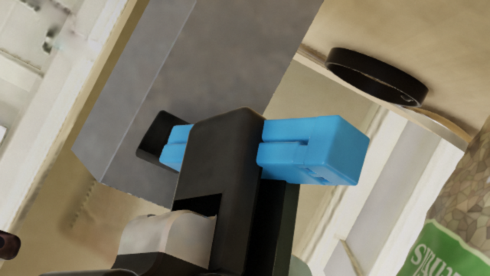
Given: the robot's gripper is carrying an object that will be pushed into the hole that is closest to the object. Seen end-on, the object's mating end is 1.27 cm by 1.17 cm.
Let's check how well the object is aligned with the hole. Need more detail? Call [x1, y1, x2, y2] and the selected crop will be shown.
[0, 16, 260, 276]
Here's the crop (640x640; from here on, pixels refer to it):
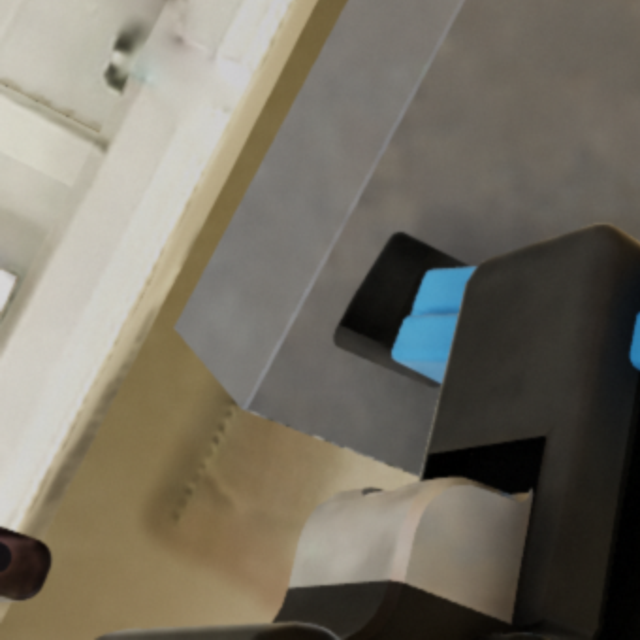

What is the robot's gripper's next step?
Swing the object's back end 12° to the left and 14° toward the bottom of the picture, pivoting on its leading end. Twist it 3° anticlockwise, as seen from its back end. Move the object 2.1 mm to the right and 1.7 mm toward the bottom of the picture. Then push it straight in.

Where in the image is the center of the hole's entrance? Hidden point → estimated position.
(416, 311)

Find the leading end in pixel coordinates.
(442, 333)

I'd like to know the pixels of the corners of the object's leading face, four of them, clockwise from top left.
(418, 265), (498, 310), (466, 399), (382, 357)

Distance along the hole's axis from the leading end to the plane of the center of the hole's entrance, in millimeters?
12.9 mm

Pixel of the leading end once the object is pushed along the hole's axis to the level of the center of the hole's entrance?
(399, 301)
